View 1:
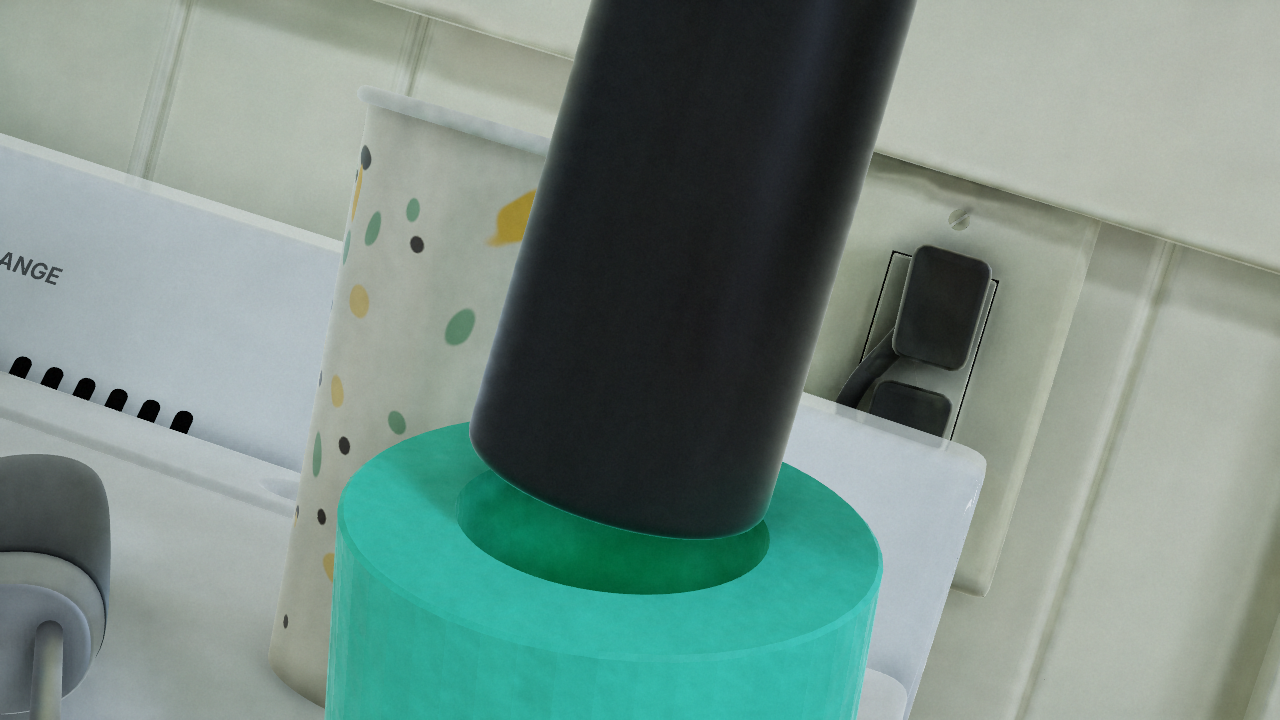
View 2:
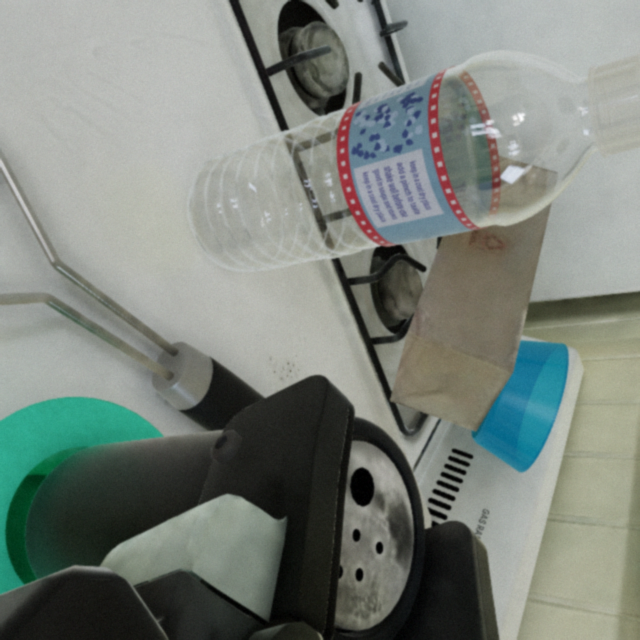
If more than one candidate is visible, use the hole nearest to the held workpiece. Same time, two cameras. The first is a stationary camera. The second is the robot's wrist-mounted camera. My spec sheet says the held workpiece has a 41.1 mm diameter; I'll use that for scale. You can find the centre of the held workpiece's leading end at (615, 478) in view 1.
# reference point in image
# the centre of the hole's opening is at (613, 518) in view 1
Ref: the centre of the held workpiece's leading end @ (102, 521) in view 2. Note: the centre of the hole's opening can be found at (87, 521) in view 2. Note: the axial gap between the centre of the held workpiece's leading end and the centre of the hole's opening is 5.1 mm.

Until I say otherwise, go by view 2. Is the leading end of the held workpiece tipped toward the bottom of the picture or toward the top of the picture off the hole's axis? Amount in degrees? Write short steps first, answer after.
Leading end at (102, 521)
50 mm back along its center line: (210, 525)
If it were straight, that would be at (211, 481)
The difference has a component of 39.7 px toward the bottom of the picture
At about 4.74 px/mm, that's 39.7 / 4.74 = 8.4 mm
Its tail end leans asin(8.4 / 50) = 10° that way, so its leading end points toward the top of the picture
So: up, 10°
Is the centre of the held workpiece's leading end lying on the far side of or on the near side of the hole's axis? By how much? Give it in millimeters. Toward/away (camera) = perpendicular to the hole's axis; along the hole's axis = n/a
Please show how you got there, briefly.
View 2: leading end at (102, 521), hole at (87, 521)
View 1: leading end at (615, 478), hole at (613, 518)
Let g be the gap along the axis, d the offset away from view 2's camera, and s the offset downward in view 2
s ≈ 1.2 mm
In view 2 it looks 3.5 mm out along the axis: 0.45 g + 0.9 d - 0.01 s = 3.5
In view 1 it looks 5.4 mm out along the axis: 0.9 g + 0.27 d + 0.33 s = 5.4
Solving: g = 5.2 mm, d = 1.3 mm
So: far side, 1.3 mm
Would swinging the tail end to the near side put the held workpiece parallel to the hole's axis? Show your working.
Leading end at (102, 521)
50 mm back along its center line: (210, 525)
If it were straight, that would be at (211, 481)
The difference has a component of 11.7 px to the near side
At about 3.82 px/mm, that's 11.7 / 3.82 = 3.1 mm
Its tail end leans asin(3.1 / 50) = 4° that way, so its leading end points to the far side
So: no
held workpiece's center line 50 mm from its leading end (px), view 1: (720, 116)
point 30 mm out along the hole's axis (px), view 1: (638, 306)
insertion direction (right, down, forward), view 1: [-0.11, 0.93, 0.35]
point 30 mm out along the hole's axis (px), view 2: (144, 500)
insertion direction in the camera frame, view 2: [-0.71, 0.38, 0.59]
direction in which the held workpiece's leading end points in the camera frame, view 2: [-0.72, 0.22, 0.66]
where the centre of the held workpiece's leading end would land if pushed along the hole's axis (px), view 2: (93, 524)
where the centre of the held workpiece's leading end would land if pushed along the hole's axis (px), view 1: (611, 512)
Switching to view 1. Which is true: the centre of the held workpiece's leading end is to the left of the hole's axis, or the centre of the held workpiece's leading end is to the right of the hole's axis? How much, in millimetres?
left, 0.4 mm
